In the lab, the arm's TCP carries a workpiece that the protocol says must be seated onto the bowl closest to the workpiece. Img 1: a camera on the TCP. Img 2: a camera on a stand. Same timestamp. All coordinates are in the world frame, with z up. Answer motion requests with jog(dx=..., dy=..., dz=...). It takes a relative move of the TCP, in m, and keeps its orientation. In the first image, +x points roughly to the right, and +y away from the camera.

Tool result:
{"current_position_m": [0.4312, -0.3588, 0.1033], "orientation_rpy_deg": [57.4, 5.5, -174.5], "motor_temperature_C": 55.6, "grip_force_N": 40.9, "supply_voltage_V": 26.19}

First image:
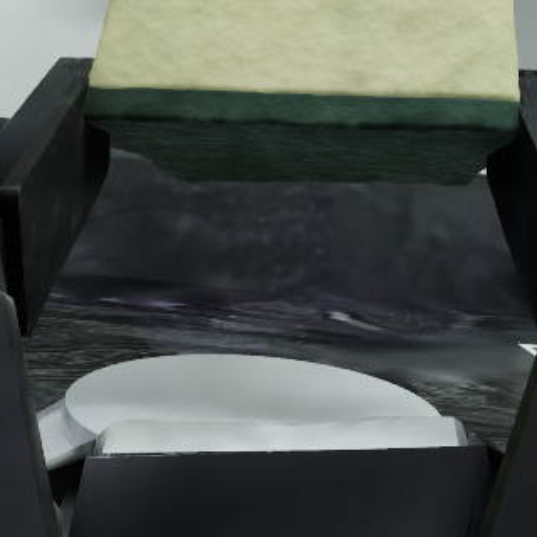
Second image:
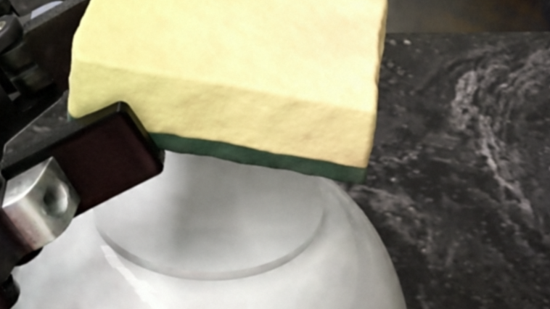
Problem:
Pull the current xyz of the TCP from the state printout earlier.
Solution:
[0.4312, -0.3588, 0.1033]

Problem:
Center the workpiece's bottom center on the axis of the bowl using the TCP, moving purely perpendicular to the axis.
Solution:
jog(dx=-0.0022, dy=-0.0046, dz=0.0000)

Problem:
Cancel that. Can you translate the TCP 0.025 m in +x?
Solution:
jog(dx=0.0250, dy=0.0000, dz=0.0000)

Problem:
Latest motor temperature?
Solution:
55.6 C
